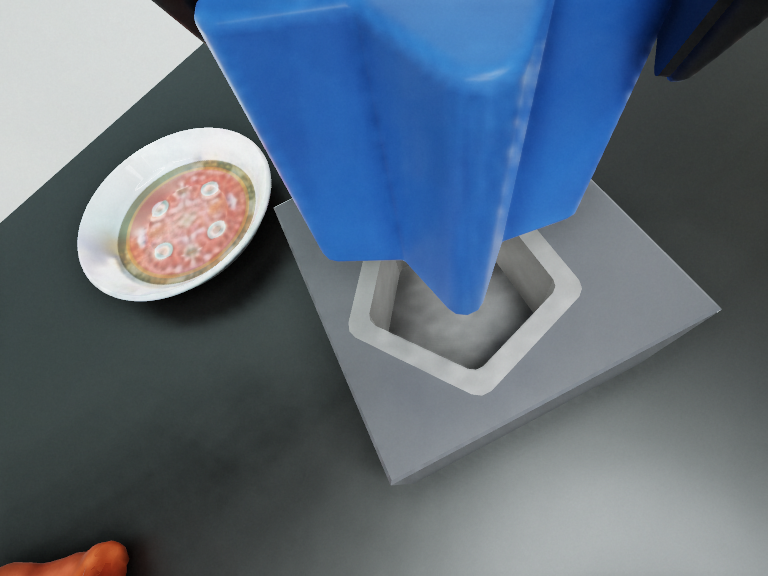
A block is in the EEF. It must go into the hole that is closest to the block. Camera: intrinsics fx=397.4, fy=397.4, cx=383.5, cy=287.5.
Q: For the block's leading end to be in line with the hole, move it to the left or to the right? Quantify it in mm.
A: 2.0 mm right
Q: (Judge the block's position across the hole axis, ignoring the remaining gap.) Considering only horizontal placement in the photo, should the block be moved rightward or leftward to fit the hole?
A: It should be moved rightward.
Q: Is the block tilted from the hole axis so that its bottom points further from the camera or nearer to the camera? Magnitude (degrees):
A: 0 degrees
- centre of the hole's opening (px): (454, 277)
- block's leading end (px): (439, 200)
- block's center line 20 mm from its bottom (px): (436, 104)
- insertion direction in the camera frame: [0.18, 0.43, 0.89]
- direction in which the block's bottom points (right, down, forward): [0.15, 0.43, 0.89]
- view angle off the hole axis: 27 degrees
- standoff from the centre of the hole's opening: 30.0 mm
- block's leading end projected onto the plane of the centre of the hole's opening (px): (446, 277)
